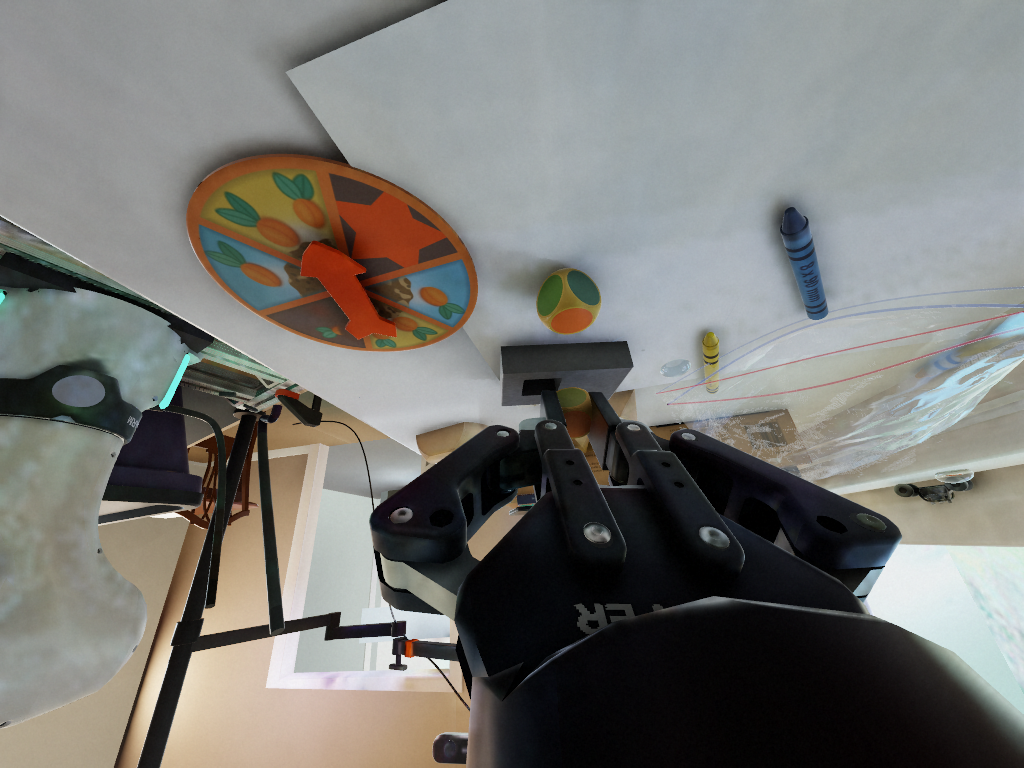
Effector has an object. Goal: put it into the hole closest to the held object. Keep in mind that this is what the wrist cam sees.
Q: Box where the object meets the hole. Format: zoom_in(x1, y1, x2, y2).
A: zoom_in(520, 340, 660, 480)
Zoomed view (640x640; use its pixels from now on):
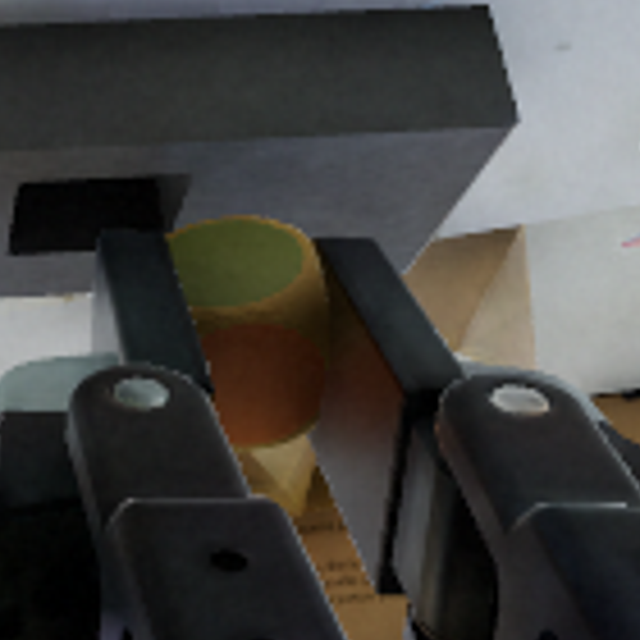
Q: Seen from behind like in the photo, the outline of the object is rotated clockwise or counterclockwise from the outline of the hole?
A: counterclockwise
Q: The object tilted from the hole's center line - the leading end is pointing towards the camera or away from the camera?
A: Away
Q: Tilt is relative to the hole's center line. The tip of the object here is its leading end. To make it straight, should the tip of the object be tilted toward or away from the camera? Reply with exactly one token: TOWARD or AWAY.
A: TOWARD
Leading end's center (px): (223, 283)
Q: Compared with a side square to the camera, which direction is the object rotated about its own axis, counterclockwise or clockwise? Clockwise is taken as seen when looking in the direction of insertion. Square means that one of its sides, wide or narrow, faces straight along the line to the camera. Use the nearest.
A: Clockwise
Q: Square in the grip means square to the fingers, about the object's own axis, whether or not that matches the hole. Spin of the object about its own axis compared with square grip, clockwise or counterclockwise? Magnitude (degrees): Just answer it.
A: Counterclockwise, 13 degrees
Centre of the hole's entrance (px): (95, 216)
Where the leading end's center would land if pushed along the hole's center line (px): (206, 181)
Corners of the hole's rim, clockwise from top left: (18, 182), (194, 173), (165, 247), (6, 256)
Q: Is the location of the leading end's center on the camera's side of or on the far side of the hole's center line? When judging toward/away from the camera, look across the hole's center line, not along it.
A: Camera's side
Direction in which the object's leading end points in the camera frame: [0.00, -0.52, 0.86]
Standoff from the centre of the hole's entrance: 13 mm
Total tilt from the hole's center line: 33 degrees
